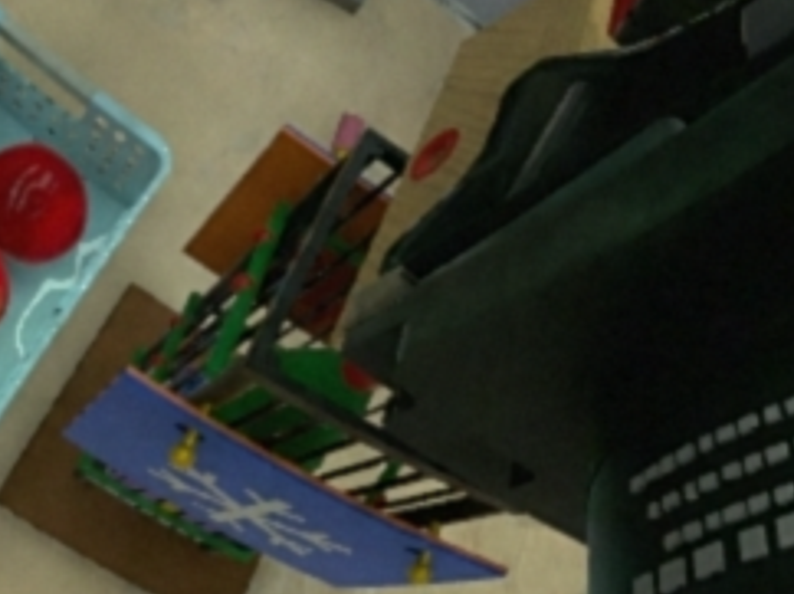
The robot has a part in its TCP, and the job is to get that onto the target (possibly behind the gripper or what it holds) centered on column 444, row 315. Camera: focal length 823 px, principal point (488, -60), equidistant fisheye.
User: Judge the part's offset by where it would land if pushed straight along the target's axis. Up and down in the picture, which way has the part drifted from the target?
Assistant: Down
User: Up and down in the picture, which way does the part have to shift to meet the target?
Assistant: Up
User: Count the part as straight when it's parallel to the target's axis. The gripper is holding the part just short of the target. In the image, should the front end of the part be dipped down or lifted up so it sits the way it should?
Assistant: down
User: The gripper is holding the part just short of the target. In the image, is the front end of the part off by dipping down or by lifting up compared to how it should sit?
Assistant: up
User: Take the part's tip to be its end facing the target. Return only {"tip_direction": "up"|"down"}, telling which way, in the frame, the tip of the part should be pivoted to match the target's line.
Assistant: {"tip_direction": "down"}
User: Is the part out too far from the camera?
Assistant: Yes
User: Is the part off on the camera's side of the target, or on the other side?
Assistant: the other side
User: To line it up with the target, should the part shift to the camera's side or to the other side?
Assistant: the camera's side
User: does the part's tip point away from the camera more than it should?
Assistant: no
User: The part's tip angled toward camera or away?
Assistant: toward
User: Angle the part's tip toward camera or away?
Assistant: away
